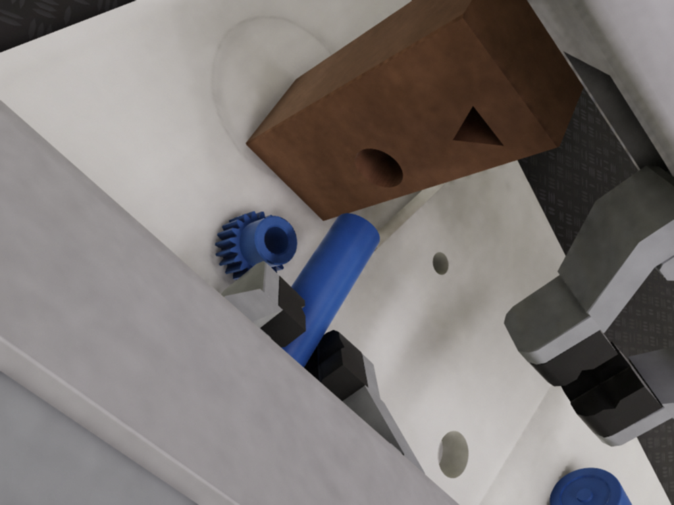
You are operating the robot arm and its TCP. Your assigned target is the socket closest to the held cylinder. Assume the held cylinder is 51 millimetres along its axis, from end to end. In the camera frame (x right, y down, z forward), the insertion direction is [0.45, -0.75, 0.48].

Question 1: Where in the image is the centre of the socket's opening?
(378, 168)
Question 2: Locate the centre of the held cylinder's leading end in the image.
(358, 228)
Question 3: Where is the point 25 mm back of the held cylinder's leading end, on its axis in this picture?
(317, 294)
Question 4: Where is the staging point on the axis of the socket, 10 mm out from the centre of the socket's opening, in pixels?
(364, 191)
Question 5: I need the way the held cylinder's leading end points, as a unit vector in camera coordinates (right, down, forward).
[0.47, -0.74, 0.48]
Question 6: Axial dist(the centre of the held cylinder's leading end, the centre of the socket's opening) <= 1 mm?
No
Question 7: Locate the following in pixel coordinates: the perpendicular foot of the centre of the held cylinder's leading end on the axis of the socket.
(350, 215)
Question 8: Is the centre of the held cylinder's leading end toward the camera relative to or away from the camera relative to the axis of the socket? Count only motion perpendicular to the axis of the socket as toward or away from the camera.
Away
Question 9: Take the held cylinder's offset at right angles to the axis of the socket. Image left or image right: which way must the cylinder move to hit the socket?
Image left
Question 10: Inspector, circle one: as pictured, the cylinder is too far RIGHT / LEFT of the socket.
Right
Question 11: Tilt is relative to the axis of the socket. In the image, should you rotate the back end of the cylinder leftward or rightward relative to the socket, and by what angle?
Rightward, 2°
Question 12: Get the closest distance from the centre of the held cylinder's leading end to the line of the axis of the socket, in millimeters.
5.7 mm
